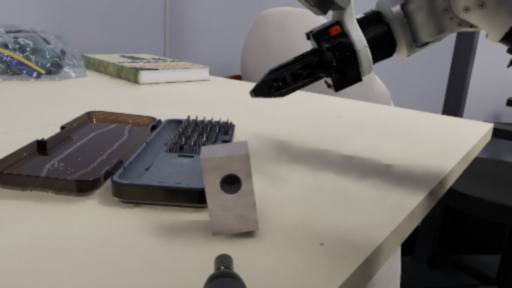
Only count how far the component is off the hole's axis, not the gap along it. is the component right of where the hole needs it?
no
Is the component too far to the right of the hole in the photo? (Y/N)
N
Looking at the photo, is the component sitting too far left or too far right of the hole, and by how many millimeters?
Too far left, 3.5 mm
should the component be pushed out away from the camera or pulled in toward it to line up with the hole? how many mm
pushed out away from the camera, 8.3 mm
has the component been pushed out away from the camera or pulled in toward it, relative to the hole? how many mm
pulled in toward the camera, 8.3 mm
